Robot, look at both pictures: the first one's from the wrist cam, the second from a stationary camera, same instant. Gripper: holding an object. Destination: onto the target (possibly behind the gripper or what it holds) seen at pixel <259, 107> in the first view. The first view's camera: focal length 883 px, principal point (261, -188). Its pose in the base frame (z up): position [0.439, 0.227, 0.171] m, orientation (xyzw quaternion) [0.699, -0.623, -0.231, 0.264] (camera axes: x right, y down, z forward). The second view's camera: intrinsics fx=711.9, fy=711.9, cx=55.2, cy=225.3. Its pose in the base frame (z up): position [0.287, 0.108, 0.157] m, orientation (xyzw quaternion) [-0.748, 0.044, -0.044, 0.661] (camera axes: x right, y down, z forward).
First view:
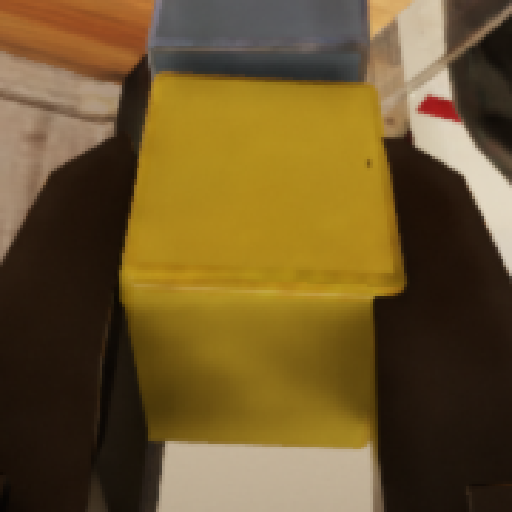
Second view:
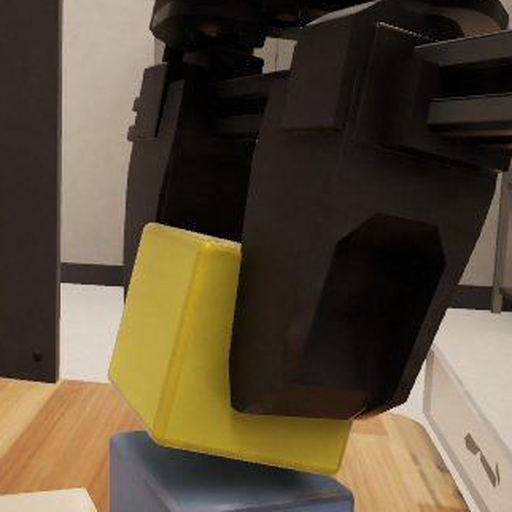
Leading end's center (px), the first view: (257, 153)
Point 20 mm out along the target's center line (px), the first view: (260, 257)
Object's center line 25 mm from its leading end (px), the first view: (258, 335)
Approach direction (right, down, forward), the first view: [-0.01, -0.66, 0.75]
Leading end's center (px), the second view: (210, 425)
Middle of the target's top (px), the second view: (221, 458)
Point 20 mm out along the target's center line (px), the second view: (226, 338)
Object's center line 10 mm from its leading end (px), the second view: (226, 365)
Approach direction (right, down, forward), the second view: [-0.01, 0.99, 0.12]
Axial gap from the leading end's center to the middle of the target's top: 5.6 mm
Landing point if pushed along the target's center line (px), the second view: (209, 459)
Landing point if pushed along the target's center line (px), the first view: (257, 115)
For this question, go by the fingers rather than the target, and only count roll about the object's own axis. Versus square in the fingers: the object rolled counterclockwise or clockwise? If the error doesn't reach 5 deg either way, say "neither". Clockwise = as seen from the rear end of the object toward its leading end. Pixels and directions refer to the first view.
Clockwise
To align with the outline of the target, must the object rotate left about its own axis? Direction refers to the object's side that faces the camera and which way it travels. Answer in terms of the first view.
Yes
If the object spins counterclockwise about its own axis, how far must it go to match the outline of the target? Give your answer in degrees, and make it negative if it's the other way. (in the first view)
5
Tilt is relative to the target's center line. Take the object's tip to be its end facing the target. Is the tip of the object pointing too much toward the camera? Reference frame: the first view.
No
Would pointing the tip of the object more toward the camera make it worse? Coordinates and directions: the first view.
No
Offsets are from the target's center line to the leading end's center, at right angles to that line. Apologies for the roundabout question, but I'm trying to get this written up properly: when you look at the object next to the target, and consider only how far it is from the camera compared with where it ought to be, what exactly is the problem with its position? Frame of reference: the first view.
It's too far from the camera
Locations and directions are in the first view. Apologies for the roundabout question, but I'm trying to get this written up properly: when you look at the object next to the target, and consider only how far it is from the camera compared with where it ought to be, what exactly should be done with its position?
Move it closer to the camera
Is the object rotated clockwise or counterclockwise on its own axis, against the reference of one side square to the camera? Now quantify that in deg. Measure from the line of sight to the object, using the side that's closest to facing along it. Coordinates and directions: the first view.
Clockwise, 5 deg
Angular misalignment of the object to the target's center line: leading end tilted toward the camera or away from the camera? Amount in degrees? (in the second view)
Toward, 6 deg
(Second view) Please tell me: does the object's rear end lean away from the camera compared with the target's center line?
Yes
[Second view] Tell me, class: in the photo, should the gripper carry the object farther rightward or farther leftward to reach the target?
It should carry it farther rightward.
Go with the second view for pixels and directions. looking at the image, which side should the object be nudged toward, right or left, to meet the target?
right
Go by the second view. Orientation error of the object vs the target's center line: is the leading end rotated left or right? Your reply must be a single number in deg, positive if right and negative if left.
-12
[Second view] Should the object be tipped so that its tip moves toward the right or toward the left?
Its tip should move toward the right.
